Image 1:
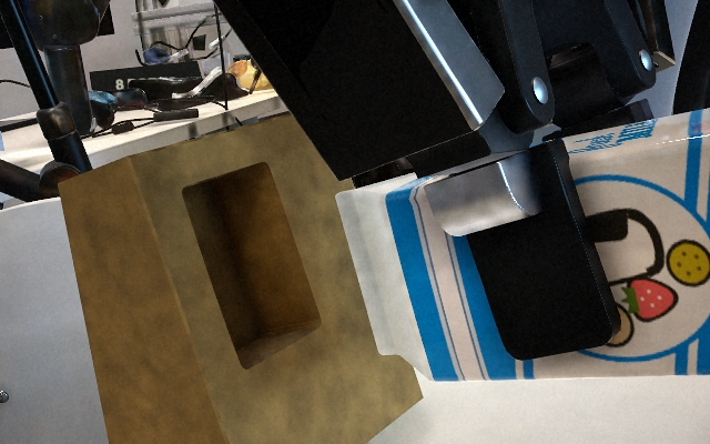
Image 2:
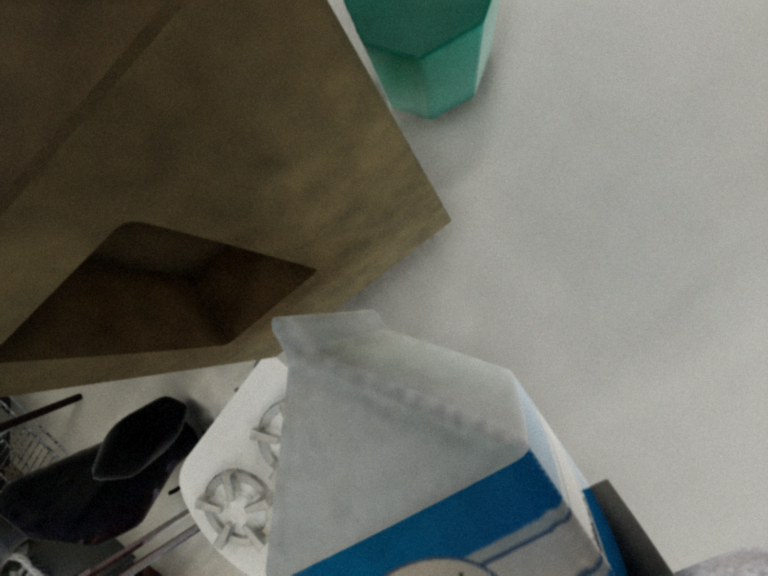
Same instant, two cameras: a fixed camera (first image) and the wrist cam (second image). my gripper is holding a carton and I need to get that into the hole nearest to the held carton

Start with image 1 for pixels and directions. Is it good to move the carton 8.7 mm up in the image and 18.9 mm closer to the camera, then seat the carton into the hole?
No. Tilt the carton's back end 4° up in the image, pivoting on its leading end. Then make that move, and guide it straight in.

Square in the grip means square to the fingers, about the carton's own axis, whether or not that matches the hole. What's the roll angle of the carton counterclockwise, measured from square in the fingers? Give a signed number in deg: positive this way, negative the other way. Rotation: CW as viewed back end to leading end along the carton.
1
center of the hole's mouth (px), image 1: (255, 261)
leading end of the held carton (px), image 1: (357, 275)
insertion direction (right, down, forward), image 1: [-0.77, 0.20, 0.61]
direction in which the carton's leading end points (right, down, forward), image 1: [-0.77, 0.13, 0.63]
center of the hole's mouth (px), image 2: (195, 305)
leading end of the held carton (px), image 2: (335, 312)
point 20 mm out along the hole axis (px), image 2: (243, 404)
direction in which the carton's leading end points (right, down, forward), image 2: [-0.53, -0.83, 0.19]
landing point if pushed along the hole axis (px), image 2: (301, 256)
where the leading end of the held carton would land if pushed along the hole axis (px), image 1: (315, 284)

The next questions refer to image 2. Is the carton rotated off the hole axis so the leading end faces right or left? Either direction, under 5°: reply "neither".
neither
